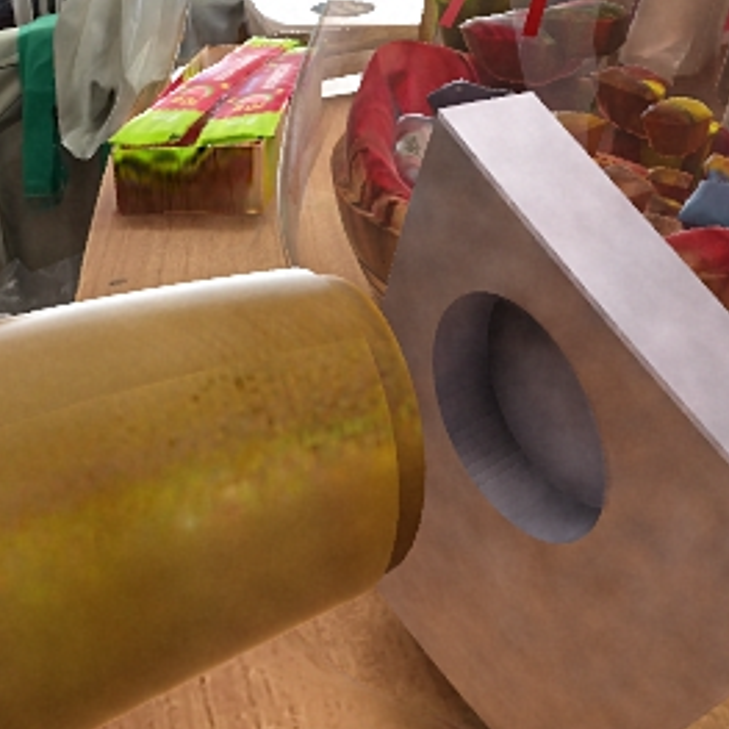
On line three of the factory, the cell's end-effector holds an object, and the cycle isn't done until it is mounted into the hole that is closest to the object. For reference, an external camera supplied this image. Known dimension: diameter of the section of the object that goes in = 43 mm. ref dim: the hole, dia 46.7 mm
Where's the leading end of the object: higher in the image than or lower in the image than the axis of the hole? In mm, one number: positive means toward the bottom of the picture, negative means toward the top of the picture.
-11.7
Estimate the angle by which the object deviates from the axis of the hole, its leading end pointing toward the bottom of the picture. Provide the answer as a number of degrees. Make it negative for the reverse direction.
10
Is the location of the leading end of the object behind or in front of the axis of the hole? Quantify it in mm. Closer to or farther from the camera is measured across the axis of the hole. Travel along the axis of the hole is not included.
in front, 15.0 mm
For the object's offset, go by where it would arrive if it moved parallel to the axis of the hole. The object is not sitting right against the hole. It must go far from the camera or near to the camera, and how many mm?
Far from the camera, by 15.0 mm.
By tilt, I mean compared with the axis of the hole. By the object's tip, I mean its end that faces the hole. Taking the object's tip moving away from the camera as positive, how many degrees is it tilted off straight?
11°
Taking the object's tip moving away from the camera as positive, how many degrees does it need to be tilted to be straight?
-11°
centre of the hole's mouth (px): (510, 423)
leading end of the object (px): (335, 429)
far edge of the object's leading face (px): (278, 464)
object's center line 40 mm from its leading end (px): (62, 518)
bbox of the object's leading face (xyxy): [268, 275, 424, 575]
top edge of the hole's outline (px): (455, 299)
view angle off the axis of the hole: 59°
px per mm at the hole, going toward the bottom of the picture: 5.8
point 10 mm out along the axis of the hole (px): (465, 448)
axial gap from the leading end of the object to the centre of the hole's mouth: 35.1 mm
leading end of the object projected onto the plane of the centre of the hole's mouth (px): (525, 336)
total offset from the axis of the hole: 19.0 mm
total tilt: 15°
